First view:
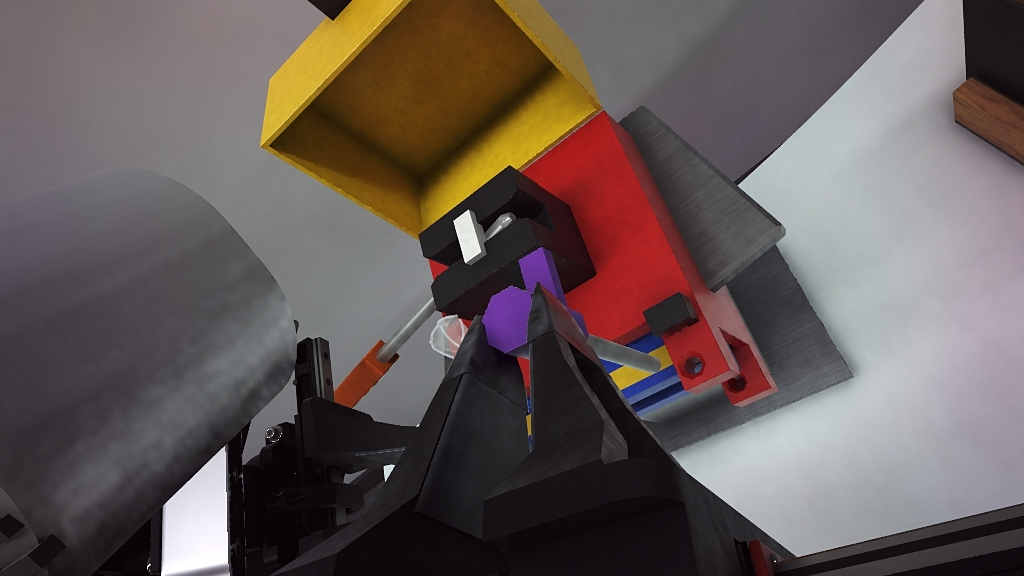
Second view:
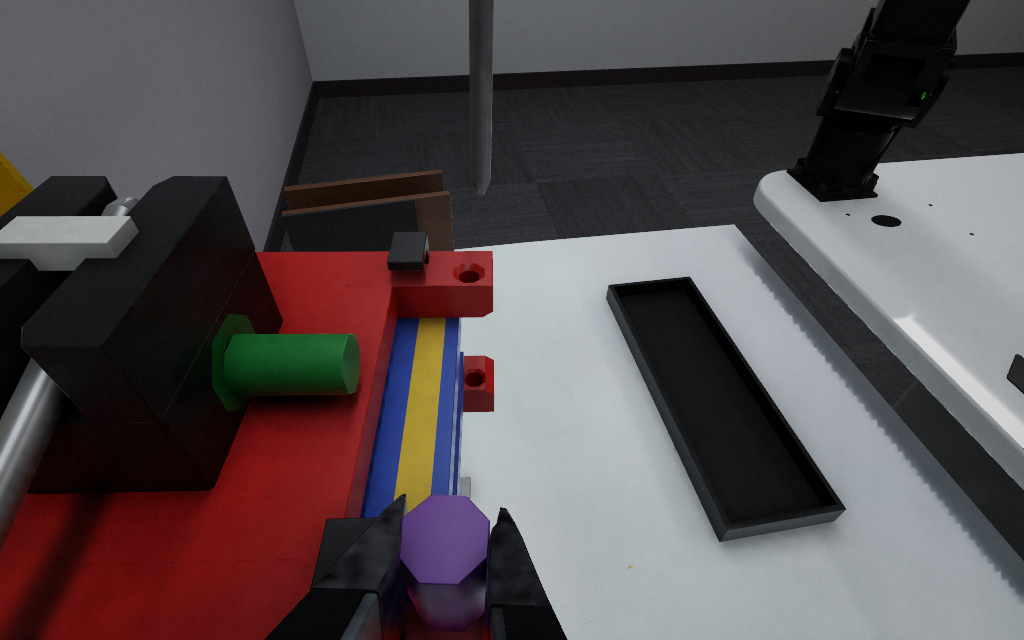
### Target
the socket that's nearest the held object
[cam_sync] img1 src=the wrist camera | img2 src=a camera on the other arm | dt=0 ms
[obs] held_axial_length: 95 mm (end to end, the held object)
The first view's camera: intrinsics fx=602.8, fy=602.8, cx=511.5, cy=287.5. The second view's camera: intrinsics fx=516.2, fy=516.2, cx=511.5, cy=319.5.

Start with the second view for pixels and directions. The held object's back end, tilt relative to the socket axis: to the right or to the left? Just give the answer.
right
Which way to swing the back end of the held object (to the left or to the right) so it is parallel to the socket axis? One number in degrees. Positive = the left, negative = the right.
2
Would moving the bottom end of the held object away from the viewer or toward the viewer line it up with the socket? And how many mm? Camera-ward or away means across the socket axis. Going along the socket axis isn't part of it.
2 mm away
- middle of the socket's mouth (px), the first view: (691, 364)
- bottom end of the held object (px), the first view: (658, 366)
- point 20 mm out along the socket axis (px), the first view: (672, 357)
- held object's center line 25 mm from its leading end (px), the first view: (629, 357)
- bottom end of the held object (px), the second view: (480, 193)
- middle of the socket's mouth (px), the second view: (468, 272)
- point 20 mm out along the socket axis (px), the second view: (466, 225)
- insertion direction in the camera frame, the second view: [-0.02, 0.72, 0.69]
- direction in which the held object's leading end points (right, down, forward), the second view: [-0.04, 0.73, 0.68]
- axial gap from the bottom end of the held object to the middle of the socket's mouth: 33 mm
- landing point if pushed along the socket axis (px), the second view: (483, 276)
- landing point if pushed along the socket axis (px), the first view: (691, 378)
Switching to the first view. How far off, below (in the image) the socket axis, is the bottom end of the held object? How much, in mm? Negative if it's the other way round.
5
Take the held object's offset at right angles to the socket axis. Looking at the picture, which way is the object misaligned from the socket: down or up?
Down
